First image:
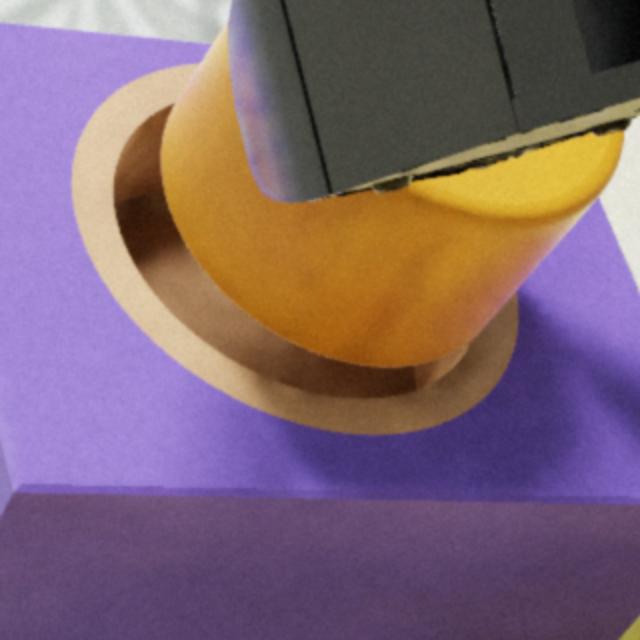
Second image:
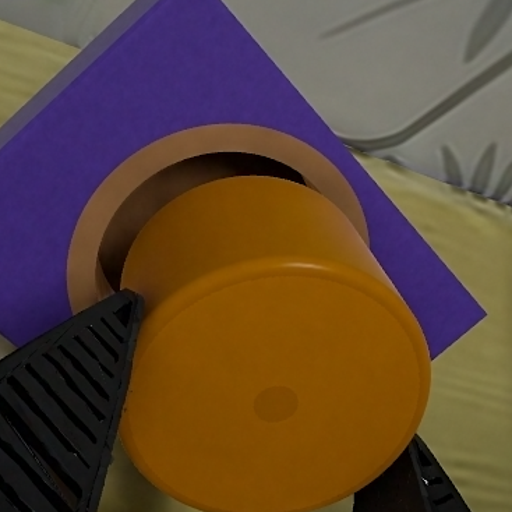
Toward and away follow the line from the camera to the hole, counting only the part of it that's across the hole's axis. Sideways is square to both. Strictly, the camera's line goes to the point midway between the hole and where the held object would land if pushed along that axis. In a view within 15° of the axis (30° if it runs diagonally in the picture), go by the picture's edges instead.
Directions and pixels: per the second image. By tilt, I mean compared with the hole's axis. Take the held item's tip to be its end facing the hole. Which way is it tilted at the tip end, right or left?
right
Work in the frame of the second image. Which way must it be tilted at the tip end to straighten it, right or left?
left
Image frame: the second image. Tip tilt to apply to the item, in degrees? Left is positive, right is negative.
+4.8°
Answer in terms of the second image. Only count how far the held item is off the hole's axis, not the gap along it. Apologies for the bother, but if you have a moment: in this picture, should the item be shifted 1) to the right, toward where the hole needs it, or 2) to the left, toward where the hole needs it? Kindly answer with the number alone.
2
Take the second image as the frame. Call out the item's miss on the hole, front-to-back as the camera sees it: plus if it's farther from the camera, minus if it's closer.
+2.9 mm
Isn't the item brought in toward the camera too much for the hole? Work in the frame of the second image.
No
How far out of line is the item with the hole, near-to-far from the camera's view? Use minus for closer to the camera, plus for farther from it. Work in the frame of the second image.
+2.9 mm
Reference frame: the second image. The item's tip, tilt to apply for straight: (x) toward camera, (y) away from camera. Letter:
y
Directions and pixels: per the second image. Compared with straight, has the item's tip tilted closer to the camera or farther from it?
Closer to the camera.
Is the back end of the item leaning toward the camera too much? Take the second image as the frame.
No
